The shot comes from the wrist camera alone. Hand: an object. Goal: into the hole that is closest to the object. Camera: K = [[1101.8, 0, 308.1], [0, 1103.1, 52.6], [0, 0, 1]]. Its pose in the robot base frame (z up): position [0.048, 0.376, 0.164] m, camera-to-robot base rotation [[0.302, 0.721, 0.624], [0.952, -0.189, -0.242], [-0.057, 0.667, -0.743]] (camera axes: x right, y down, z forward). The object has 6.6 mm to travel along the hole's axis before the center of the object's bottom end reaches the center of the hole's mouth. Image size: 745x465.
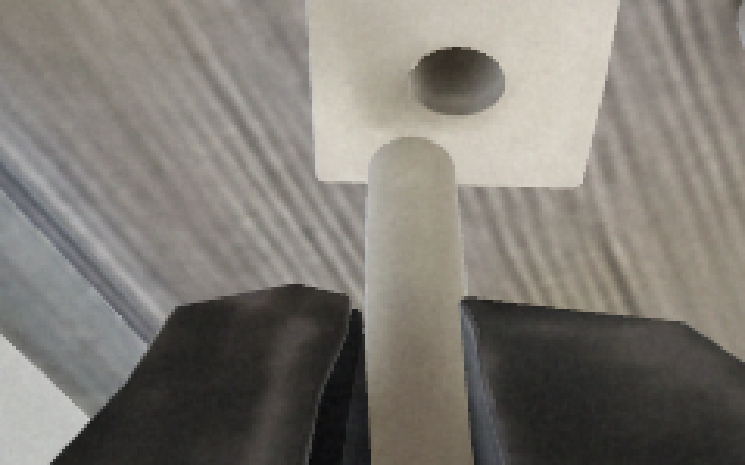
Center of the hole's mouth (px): [457, 83]
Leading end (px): [411, 170]
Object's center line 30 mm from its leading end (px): [420, 411]
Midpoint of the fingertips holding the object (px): [422, 455]
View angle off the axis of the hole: 43°
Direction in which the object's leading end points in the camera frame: [0.06, -0.51, 0.86]
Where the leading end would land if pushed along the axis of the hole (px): [410, 121]
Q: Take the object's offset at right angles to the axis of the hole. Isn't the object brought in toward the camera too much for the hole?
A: No
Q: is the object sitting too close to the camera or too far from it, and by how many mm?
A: too far from the camera, 5.2 mm
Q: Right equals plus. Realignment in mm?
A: 4.9 mm
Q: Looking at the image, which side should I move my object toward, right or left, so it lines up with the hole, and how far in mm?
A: Right, 4.9 mm
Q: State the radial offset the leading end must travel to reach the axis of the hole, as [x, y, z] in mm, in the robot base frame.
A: [-4.1, 5.8, 0.0]
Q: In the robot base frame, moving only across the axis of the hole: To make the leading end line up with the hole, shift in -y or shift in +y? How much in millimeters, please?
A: +y, 5.8 mm
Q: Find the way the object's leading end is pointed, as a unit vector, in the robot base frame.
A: [0.19, -0.06, -0.98]
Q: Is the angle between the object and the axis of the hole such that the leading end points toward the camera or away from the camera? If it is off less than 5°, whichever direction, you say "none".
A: Away
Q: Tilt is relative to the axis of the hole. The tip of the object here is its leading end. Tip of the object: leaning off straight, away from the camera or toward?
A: Away
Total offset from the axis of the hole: 7.1 mm
